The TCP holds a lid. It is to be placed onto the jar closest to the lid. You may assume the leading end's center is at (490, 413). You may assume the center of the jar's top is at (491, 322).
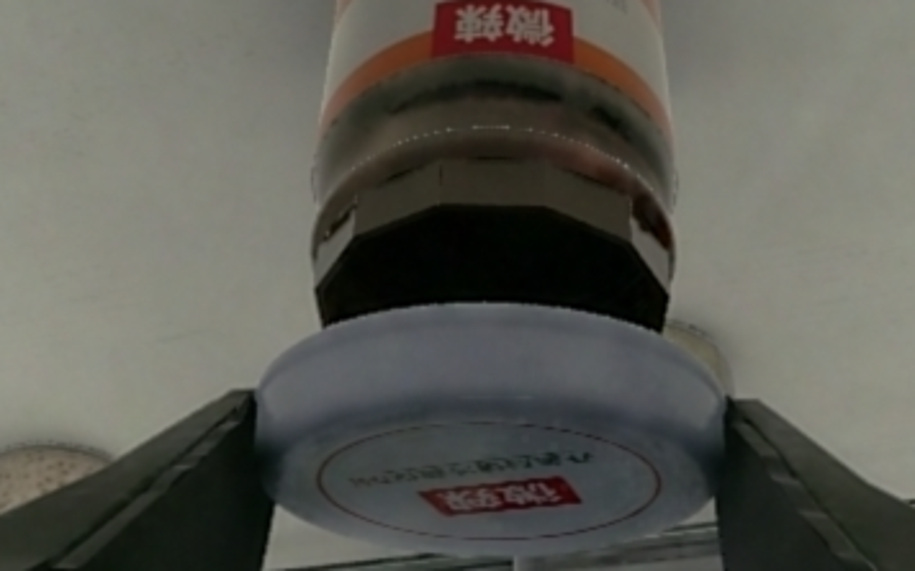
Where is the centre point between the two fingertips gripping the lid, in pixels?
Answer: (489, 385)
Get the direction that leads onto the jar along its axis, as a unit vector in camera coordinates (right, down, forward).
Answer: [0.02, -0.83, 0.56]
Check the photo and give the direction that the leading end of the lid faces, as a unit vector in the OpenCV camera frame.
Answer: [0.01, -0.90, 0.44]
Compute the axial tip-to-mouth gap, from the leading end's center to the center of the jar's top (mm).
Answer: 24
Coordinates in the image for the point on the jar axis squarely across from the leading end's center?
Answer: (487, 455)
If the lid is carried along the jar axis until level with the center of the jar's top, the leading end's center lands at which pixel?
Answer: (493, 275)
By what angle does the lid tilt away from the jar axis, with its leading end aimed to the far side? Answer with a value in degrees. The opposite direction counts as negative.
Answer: -8.0
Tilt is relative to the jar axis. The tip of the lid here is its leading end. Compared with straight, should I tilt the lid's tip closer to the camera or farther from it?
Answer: Farther from the camera.
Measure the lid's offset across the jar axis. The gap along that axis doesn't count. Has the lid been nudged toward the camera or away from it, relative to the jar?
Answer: Toward it
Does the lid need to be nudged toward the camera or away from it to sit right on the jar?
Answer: Away from it
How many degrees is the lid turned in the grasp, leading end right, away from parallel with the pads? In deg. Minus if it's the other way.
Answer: -0.3
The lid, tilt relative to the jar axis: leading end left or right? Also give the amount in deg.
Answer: 0.5 degrees left
